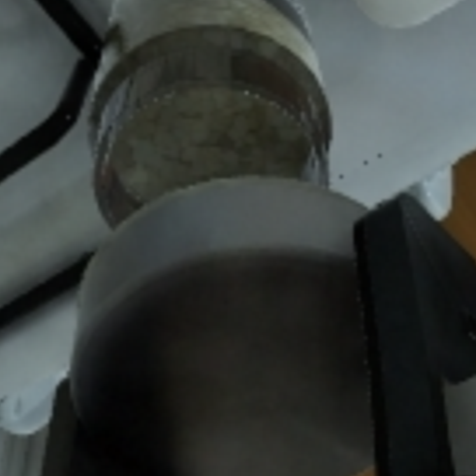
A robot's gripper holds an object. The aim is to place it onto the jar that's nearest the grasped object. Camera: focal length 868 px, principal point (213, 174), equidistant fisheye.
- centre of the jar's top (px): (210, 184)
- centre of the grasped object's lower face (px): (250, 320)
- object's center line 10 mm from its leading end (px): (254, 374)
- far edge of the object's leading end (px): (253, 434)
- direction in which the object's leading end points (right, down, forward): [-0.01, -0.53, 0.85]
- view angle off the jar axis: 34.9 degrees
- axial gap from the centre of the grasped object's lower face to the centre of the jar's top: 32.7 mm
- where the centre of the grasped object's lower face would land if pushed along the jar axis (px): (241, 179)
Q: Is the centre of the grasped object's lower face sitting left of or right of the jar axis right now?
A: right
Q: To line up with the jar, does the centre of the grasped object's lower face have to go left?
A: yes
